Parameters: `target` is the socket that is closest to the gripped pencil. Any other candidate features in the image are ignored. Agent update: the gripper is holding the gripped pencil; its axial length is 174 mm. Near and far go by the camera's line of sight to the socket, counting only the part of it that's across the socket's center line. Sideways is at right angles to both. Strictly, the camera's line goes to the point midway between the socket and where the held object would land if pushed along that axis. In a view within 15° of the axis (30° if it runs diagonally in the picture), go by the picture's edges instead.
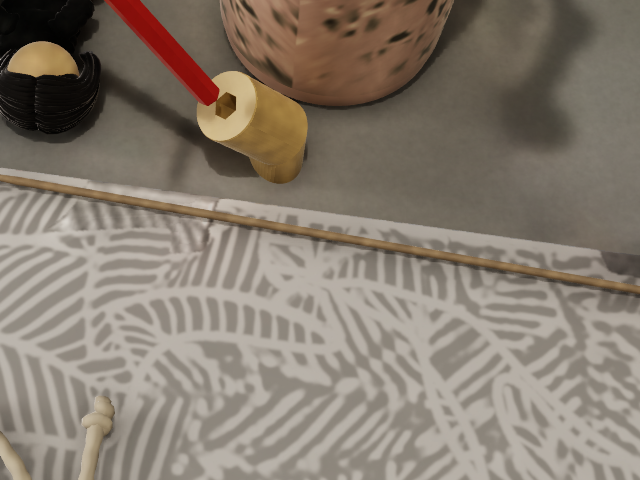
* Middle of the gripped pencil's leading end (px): (210, 97)
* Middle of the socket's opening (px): (225, 105)
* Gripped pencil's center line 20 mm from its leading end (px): (172, 55)
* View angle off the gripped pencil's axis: 54°
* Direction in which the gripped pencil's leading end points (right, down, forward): [0.49, 0.53, 0.70]
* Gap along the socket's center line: 10.0 mm
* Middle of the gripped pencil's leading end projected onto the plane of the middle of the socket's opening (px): (230, 107)

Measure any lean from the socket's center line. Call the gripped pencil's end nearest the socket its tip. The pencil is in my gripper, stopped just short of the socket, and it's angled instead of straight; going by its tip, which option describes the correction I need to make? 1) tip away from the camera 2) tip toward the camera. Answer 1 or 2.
1

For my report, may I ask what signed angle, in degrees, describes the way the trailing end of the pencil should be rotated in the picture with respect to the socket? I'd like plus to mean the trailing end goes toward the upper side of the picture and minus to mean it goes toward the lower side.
-17°

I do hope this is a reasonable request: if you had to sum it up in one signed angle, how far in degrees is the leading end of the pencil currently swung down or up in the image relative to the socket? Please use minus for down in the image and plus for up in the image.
-17°

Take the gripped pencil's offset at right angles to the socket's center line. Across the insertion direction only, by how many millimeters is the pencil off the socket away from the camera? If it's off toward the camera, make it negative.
-1.8 mm
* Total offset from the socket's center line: 1.8 mm
